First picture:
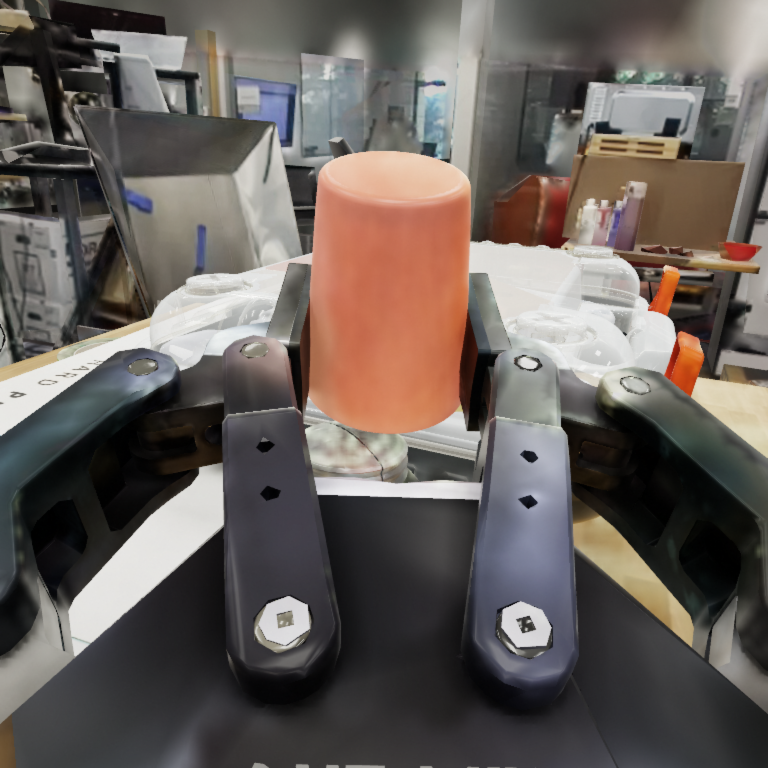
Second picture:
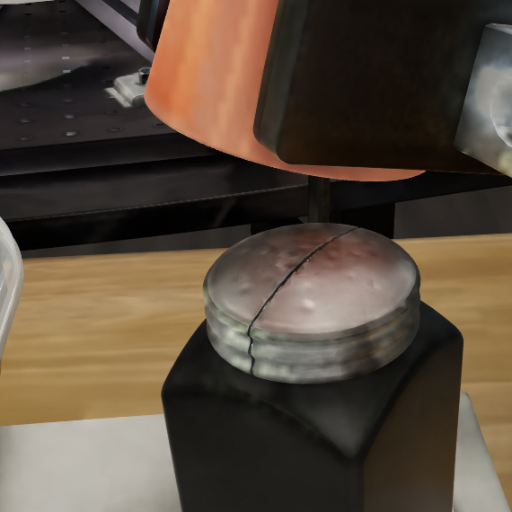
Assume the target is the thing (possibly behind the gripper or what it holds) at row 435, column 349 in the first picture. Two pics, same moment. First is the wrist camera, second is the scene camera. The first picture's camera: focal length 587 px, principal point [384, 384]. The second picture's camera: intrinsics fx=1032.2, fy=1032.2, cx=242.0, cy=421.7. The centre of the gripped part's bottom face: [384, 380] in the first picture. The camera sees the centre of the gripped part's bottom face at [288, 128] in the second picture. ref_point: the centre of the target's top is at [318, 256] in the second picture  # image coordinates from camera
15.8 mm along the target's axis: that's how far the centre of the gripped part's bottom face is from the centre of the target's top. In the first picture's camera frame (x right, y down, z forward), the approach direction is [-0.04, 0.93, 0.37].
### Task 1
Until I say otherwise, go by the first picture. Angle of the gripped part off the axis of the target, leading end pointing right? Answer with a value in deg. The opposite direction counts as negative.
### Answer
0
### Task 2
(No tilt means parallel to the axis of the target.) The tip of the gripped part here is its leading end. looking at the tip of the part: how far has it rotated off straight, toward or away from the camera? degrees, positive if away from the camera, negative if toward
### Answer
+17°
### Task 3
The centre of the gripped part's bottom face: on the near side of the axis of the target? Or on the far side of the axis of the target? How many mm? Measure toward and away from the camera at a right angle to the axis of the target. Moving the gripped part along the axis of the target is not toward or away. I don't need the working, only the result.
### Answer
Far side, 0.2 mm
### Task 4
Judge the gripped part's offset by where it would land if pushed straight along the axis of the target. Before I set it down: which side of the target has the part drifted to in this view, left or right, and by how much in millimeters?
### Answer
Right, 8.5 millimeters
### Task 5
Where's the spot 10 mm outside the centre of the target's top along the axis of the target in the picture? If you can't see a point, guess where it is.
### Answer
[350, 400]
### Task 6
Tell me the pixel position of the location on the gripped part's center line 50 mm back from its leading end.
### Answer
[394, 183]
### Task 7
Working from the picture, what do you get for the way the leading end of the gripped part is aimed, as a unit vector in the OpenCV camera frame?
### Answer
[-0.04, 0.78, 0.62]
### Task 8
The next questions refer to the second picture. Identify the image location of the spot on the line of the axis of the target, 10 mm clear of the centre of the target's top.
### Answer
[317, 191]
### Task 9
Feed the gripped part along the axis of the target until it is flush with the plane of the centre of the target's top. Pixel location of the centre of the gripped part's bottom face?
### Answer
[291, 231]
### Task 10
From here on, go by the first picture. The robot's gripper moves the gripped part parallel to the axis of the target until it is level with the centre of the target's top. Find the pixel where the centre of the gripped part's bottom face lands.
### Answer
[381, 436]
